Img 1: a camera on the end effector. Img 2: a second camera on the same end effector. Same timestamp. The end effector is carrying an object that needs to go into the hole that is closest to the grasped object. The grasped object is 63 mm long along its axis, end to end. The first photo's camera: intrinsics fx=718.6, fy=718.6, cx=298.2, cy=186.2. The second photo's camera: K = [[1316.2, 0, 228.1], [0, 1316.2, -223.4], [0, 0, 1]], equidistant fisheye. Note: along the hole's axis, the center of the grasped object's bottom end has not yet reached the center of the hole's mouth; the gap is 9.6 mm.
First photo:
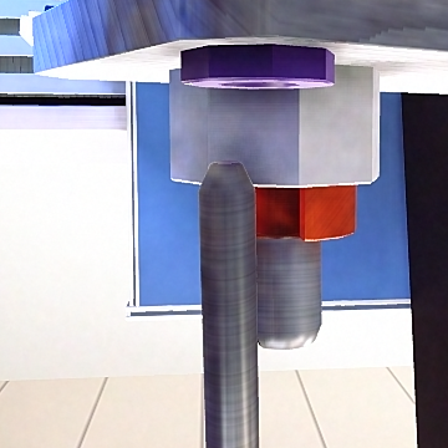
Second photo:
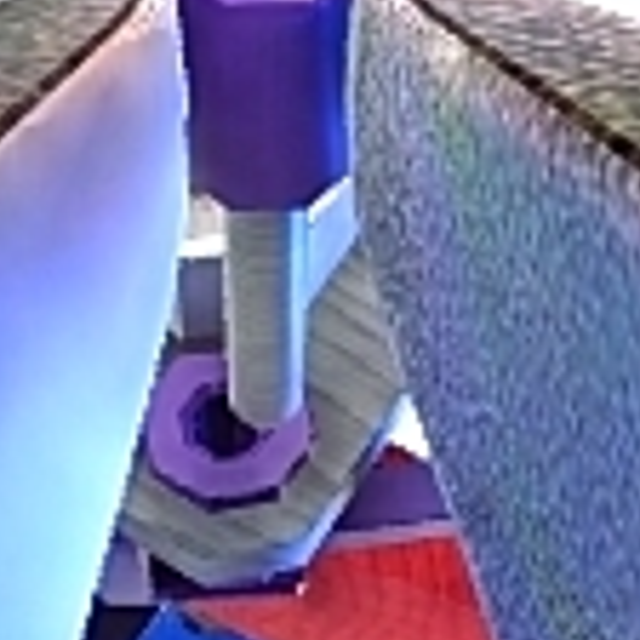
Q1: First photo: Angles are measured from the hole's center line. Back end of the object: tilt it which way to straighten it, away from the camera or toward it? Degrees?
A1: Toward the camera, 5°
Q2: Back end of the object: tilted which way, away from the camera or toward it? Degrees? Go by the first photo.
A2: Away from the camera, 5°
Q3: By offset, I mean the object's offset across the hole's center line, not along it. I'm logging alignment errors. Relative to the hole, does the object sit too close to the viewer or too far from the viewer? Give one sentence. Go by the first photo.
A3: It sits too close to the viewer.
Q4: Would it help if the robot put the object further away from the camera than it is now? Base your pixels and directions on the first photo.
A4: Yes
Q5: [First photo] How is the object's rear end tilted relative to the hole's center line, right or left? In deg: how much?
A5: right, 1°
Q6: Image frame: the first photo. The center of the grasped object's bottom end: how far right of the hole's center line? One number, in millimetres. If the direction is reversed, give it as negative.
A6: -4.1
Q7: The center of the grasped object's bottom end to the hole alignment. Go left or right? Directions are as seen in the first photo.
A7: right
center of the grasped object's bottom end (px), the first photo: (226, 162)
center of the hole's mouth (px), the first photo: (259, 84)
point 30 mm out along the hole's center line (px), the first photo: (259, 318)
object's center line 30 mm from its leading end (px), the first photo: (231, 392)
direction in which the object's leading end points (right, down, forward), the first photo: [0.00, -0.99, -0.17]
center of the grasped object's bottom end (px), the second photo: (264, 413)
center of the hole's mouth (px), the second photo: (226, 420)
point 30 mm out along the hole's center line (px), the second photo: (223, 284)
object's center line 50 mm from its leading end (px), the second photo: (266, 69)
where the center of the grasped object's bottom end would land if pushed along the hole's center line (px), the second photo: (263, 450)
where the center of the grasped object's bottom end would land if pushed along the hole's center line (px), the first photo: (225, 82)
